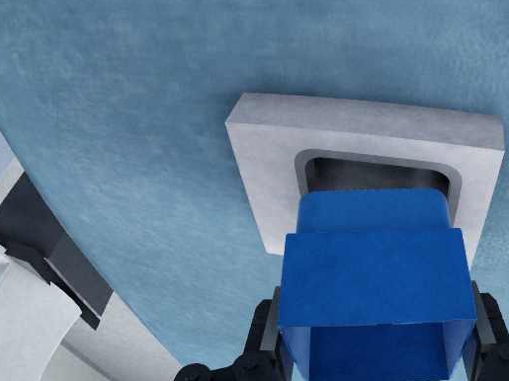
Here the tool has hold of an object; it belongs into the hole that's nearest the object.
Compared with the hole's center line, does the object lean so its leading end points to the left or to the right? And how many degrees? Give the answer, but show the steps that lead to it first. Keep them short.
Leading end at (373, 234)
50 mm back along its center line: (377, 341)
If it were straight, that would be at (350, 340)
The difference has a component of 26.2 px to the right
At about 2.68 px/mm, that's 26.2 / 2.68 = 9.8 mm
Its rear end leans asin(9.8 / 50) = 11° that way, so its leading end points to the left
So: Left, 11°
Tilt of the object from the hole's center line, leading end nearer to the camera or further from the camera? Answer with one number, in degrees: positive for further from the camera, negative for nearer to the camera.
2
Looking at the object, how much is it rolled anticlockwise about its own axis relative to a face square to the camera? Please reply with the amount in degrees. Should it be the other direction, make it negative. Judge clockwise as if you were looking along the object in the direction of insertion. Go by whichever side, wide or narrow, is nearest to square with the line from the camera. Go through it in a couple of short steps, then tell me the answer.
Across its leading end, its midline runs from (305, 236) to (440, 232)
Square to the camera, that would run from (305, 237) to (440, 232)
So it's rolled about 0°
So: 0
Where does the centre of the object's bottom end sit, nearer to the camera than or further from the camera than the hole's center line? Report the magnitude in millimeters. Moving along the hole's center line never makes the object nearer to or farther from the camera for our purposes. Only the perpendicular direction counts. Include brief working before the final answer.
Leading end at (373, 234), hole at (376, 212)
Gap along the axis ≈ 10.5 mm
Pushed straight in, it lands at (377, 216)
Its miss has a component of 3.8 px further from the camera
Scale that way ≈ 1.39 px/mm
Offset = 3.8 / 1.39 = 2.7 mm
So: Further, 2.7 mm
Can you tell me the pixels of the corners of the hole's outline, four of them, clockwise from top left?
(302, 155), (453, 172), (437, 258), (317, 242)
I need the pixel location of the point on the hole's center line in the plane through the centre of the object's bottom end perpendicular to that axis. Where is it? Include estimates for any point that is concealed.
(372, 230)
